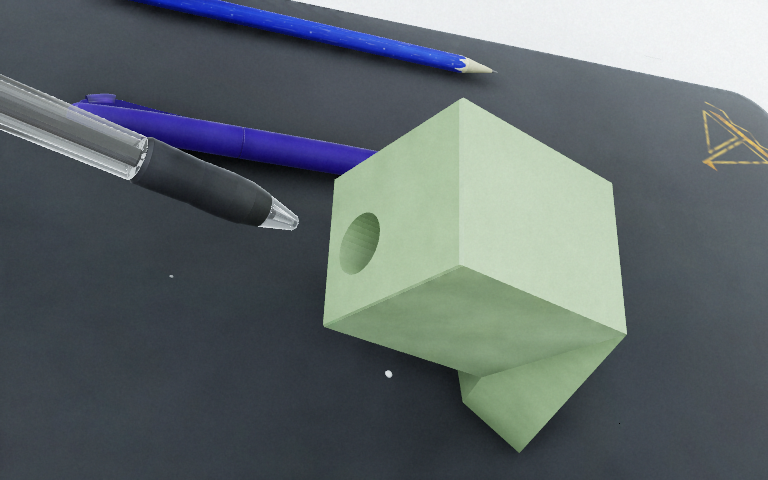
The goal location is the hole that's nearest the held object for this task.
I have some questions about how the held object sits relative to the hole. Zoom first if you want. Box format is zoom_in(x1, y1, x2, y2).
zoom_in(130, 90, 410, 370)
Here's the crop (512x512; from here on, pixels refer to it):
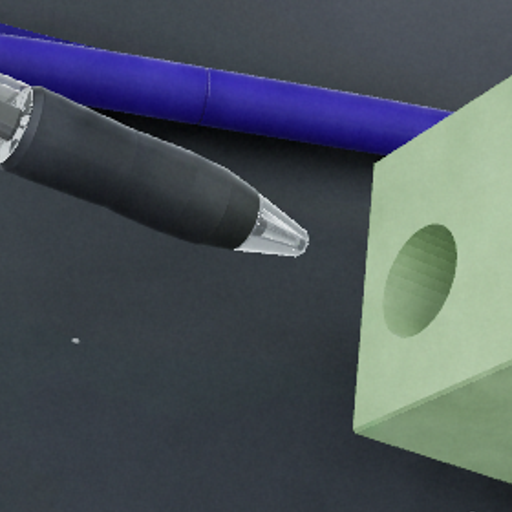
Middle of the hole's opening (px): (418, 280)
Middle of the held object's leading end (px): (301, 244)
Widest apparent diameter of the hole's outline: 120 px
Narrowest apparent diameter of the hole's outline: 63 px
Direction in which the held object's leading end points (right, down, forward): [0.77, 0.33, 0.55]
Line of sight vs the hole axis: 58°
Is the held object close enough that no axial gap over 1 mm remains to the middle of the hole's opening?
No
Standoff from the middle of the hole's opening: 13.6 mm
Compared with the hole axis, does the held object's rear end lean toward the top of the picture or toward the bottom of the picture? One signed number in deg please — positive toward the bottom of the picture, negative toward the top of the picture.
-1
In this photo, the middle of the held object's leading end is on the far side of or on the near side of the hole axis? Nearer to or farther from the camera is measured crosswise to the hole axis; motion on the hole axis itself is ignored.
Far side
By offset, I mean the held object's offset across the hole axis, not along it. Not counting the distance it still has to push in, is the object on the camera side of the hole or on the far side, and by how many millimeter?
On the far side, 8.1 mm.
